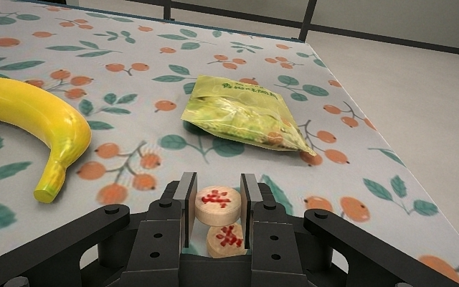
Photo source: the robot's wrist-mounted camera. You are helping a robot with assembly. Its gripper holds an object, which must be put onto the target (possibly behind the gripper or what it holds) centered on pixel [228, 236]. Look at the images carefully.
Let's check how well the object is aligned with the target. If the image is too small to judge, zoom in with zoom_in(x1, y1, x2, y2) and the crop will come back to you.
zoom_in(170, 167, 290, 287)
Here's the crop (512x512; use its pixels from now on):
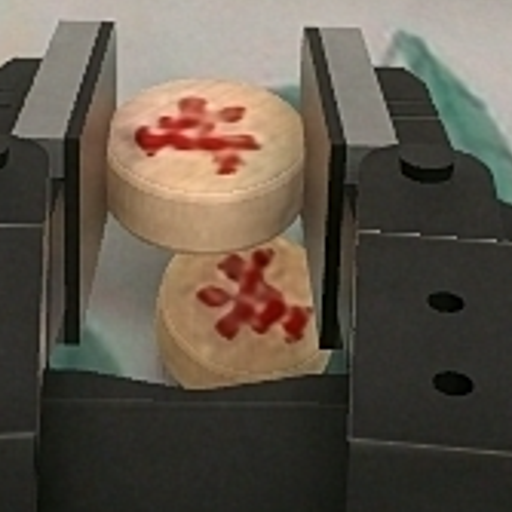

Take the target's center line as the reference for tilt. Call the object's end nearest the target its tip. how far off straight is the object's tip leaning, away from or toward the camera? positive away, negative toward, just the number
-10°

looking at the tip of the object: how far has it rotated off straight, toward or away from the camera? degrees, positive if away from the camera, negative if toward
-10°

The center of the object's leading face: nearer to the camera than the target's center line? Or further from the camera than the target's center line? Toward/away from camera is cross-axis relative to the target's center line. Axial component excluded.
nearer

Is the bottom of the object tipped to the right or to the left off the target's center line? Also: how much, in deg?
right, 8°

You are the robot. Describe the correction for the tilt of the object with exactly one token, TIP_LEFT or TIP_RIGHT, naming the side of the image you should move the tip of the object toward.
TIP_LEFT

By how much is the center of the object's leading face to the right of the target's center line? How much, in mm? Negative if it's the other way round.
-8.5

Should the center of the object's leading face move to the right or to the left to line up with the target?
right

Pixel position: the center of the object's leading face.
(205, 194)

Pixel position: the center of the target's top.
(251, 294)

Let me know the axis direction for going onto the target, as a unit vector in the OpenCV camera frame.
[-0.15, 0.81, 0.57]

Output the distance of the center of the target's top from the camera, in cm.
18.3 cm

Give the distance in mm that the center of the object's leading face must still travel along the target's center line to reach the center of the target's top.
23.4 mm

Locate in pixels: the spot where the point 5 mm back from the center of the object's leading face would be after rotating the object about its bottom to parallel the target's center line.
(210, 165)
